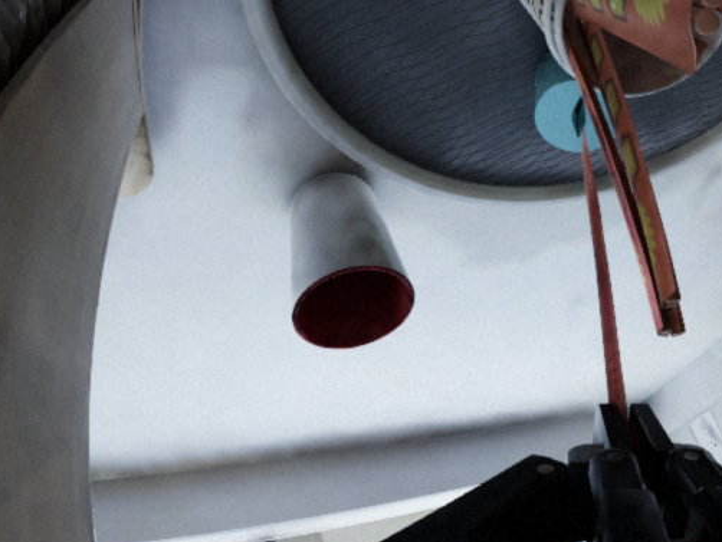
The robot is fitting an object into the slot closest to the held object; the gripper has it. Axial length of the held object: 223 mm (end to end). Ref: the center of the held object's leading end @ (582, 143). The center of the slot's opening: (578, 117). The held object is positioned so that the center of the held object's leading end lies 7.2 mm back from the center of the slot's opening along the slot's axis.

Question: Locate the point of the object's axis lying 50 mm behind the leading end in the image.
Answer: (589, 187)
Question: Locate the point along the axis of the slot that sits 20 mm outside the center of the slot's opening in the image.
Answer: (579, 133)
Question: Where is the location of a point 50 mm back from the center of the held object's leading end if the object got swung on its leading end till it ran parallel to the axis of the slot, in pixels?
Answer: (585, 192)
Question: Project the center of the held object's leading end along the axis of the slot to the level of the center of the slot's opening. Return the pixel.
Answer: (581, 137)
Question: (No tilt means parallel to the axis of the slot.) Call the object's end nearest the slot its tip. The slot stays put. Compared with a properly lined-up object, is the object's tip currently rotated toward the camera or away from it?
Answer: The tip is rotated 3° away from the camera.
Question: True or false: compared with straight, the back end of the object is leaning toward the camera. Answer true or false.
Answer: true
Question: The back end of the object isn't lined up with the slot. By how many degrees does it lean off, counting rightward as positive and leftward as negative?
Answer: +3°
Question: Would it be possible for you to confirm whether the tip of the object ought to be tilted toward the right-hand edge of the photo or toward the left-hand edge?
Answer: It ought to be tilted toward the right-hand edge.
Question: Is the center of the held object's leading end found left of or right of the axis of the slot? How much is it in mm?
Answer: Right, 1 mm
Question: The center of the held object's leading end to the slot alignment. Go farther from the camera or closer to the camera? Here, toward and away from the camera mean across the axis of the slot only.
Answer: Closer
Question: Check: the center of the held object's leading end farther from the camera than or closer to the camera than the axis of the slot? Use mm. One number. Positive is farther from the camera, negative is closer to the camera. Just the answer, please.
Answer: 16
